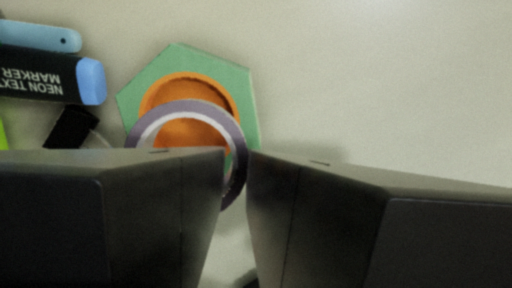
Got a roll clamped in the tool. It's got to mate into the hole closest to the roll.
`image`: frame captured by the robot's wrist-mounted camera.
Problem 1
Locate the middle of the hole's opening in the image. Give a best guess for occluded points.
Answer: [189, 123]
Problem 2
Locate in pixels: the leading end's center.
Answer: [193, 152]
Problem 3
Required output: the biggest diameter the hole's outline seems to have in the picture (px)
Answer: 93
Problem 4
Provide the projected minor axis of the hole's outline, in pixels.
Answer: 85
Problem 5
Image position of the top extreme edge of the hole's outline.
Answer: [185, 77]
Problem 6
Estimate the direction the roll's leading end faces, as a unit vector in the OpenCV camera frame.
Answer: [-0.07, -0.17, 0.98]
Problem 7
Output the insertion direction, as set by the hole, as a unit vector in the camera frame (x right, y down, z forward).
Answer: [0.02, -0.34, 0.94]
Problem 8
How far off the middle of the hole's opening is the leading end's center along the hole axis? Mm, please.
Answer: 37.5 mm
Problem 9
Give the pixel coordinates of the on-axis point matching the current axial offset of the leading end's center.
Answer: [165, 153]
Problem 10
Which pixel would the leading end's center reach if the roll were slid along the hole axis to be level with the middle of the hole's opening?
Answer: [210, 122]
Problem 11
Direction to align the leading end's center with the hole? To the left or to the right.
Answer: Left
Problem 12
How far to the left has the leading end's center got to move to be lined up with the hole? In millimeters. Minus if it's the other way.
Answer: 9.4
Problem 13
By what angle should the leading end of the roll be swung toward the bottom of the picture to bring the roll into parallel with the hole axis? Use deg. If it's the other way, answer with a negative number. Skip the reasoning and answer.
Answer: -10
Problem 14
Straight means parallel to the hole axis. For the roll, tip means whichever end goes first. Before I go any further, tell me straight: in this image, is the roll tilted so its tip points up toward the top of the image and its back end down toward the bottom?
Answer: No
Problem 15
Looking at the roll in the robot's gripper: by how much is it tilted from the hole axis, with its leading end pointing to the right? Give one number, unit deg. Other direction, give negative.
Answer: -5
